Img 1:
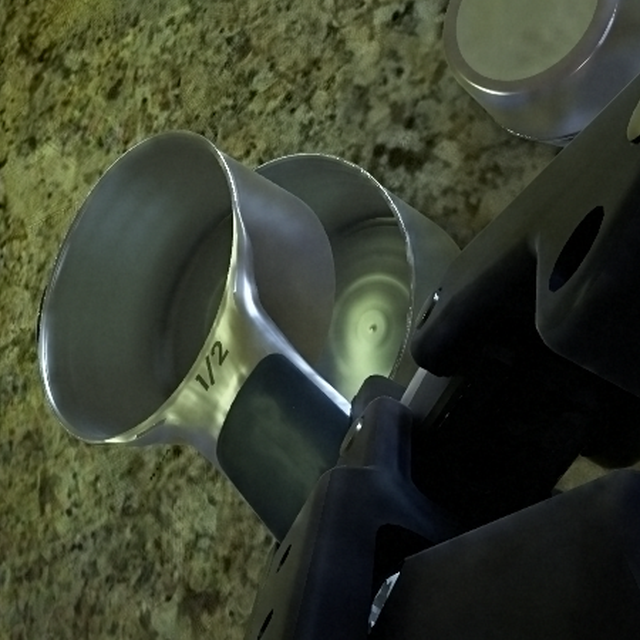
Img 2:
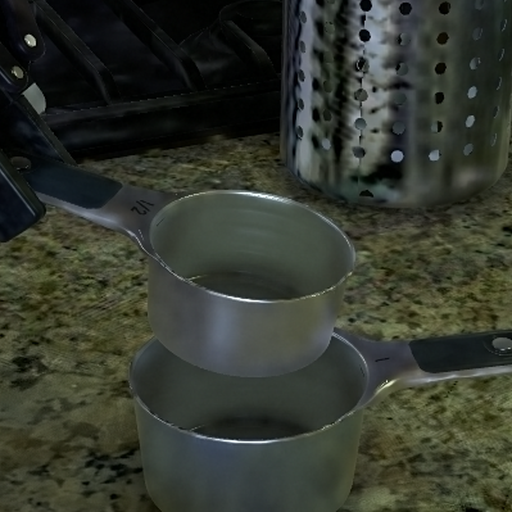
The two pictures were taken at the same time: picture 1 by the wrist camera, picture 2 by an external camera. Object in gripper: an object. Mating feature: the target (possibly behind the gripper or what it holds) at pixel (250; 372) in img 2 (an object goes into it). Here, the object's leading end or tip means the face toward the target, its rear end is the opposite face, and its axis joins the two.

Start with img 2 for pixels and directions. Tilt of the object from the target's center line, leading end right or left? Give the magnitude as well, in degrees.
6.8° left

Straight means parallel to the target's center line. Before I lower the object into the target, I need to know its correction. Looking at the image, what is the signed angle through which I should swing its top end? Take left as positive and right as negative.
6.8°

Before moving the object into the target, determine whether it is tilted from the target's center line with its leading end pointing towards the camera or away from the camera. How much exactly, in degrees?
3.5° away

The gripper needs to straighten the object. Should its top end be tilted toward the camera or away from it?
away

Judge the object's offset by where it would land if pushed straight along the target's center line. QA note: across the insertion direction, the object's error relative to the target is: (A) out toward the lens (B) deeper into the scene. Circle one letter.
B

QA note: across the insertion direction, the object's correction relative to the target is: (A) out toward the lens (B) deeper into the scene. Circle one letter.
A

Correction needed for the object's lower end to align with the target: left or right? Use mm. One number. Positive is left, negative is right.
-4.1

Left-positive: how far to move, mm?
-4.1 mm
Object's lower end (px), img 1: (243, 315)
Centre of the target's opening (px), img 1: (278, 304)
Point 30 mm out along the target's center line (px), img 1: (198, 283)
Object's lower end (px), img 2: (239, 324)
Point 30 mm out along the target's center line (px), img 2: (251, 299)
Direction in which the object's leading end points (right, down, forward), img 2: [-0.15, 0.86, 0.49]
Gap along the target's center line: 16.4 mm
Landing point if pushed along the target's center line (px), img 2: (238, 364)
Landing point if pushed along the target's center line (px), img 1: (285, 324)

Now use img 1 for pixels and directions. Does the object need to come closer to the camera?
No.

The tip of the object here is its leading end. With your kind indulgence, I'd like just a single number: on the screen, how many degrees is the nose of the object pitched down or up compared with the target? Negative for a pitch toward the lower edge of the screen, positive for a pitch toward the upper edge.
-3.1°

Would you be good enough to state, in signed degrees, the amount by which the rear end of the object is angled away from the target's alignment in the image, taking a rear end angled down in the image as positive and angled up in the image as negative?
-3.1°

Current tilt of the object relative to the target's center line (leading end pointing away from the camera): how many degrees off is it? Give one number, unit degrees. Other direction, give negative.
-7.0

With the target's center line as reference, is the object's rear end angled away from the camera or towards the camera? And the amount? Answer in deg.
7.0° away
